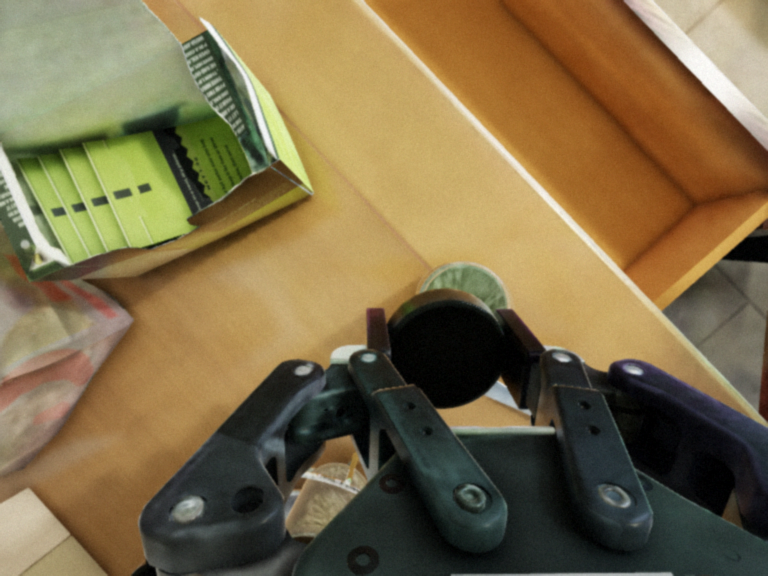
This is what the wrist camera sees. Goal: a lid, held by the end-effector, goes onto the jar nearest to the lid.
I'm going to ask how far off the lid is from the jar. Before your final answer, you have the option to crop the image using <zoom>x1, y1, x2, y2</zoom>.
<zoom>310, 180, 570, 440</zoom>
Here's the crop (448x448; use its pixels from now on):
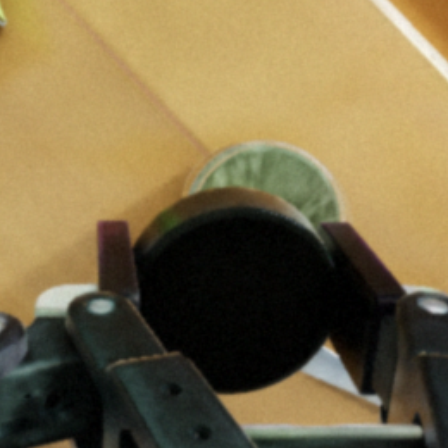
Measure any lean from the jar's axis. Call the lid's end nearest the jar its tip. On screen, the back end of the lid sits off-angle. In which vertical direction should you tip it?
Up
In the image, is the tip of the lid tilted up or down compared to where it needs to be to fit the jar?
up
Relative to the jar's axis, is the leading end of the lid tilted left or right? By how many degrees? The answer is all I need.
Left, 6°
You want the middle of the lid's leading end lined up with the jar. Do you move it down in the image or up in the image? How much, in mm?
Up, 10.7 mm
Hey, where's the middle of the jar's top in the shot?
(265, 221)
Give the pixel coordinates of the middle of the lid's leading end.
(225, 279)
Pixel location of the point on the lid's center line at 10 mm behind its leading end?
(233, 302)
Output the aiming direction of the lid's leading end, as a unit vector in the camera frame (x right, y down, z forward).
[-0.04, -0.36, 0.93]
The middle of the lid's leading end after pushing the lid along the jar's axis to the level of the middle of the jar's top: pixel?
(218, 261)
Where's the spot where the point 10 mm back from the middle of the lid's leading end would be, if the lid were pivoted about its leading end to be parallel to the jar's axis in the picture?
(228, 287)
